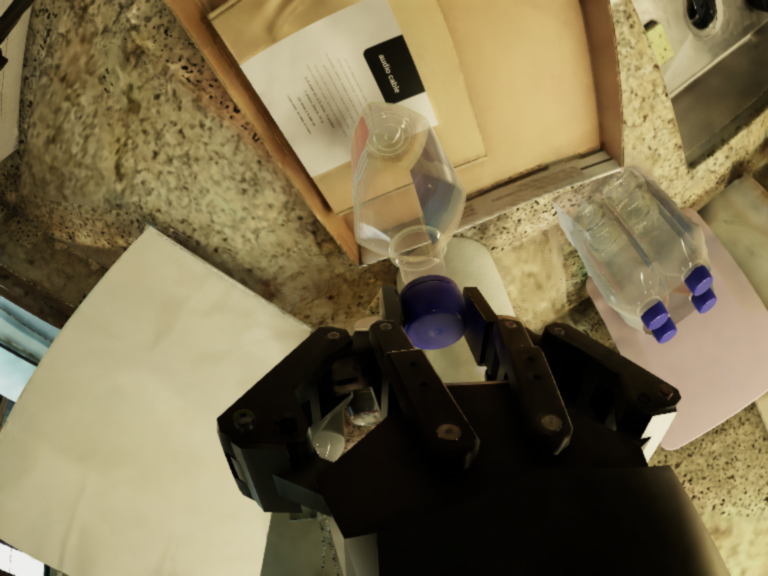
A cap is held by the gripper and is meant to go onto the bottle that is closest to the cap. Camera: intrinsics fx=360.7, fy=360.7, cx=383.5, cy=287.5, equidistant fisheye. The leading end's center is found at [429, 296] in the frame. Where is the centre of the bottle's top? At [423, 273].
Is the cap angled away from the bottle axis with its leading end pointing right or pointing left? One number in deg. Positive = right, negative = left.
2
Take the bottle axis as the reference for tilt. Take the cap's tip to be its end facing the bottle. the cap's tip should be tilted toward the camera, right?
yes
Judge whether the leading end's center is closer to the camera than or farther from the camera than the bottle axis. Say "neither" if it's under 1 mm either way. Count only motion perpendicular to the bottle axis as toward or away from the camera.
neither
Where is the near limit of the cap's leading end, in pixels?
[424, 274]
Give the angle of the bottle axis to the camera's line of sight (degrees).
47
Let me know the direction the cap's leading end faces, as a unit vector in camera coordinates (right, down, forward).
[-0.05, -0.69, 0.72]
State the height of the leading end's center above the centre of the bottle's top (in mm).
15.4
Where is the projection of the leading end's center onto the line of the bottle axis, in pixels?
[429, 296]
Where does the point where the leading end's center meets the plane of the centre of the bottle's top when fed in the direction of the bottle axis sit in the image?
[424, 273]
